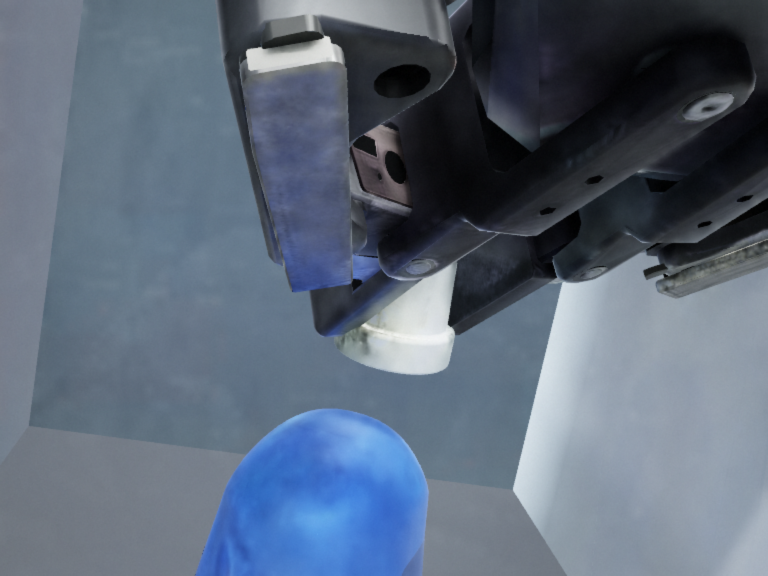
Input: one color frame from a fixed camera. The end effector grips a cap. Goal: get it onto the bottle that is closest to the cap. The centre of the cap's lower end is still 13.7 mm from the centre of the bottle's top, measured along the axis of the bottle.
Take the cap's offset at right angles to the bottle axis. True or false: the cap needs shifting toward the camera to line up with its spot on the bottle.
True
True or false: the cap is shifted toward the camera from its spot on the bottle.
False
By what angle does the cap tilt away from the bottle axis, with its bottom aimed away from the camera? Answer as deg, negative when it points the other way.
5
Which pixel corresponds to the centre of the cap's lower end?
(391, 351)
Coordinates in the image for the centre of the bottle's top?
(342, 418)
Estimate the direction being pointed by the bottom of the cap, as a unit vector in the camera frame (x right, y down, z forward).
[-0.19, 0.95, 0.26]
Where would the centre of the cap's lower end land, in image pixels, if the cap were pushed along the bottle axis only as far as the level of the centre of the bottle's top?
(379, 411)
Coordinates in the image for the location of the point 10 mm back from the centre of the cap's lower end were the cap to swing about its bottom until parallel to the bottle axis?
(399, 307)
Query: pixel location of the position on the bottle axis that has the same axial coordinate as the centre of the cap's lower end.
(354, 356)
